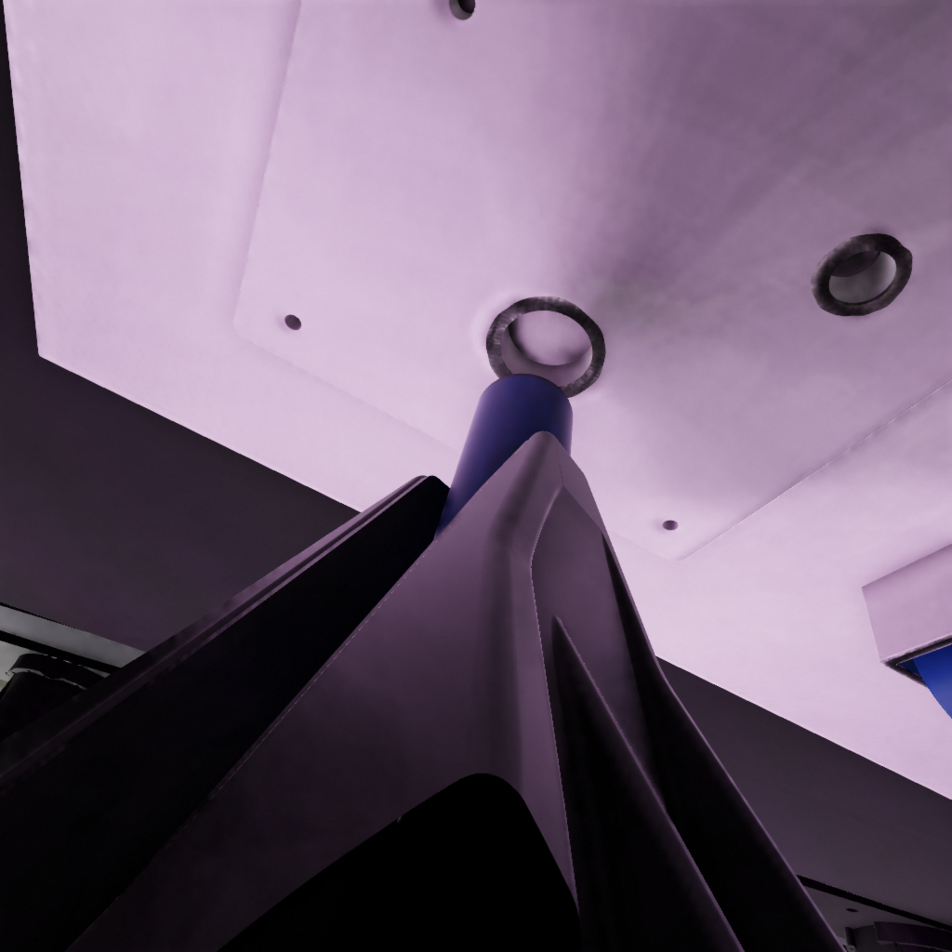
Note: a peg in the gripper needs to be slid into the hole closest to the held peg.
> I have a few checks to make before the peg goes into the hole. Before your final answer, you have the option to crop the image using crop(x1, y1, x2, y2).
crop(440, 270, 650, 480)
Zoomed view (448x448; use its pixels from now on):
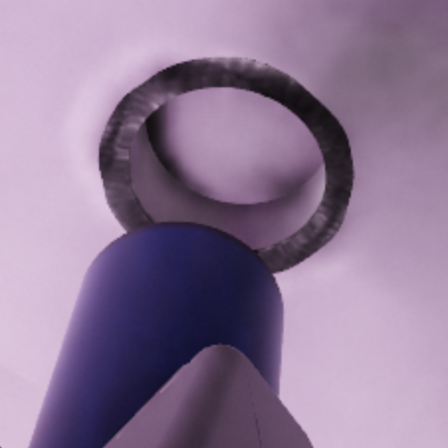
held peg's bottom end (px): (180, 312)
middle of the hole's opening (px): (225, 176)
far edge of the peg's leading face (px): (160, 394)
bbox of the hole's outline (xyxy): [128, 87, 326, 257]
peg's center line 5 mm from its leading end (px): (173, 346)
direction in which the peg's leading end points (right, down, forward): [0.16, -0.58, 0.80]
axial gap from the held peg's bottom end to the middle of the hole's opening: 18.0 mm
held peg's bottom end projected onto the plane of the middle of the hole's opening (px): (215, 178)
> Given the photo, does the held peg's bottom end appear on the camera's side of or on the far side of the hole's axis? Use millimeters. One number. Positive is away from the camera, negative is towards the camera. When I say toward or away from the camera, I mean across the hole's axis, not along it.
0.4
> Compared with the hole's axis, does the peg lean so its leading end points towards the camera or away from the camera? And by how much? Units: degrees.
away, 10.1°
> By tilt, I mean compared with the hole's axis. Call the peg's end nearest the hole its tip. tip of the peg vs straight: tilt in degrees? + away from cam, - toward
+10.1°
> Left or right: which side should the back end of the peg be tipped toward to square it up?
Left
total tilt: 10.3°
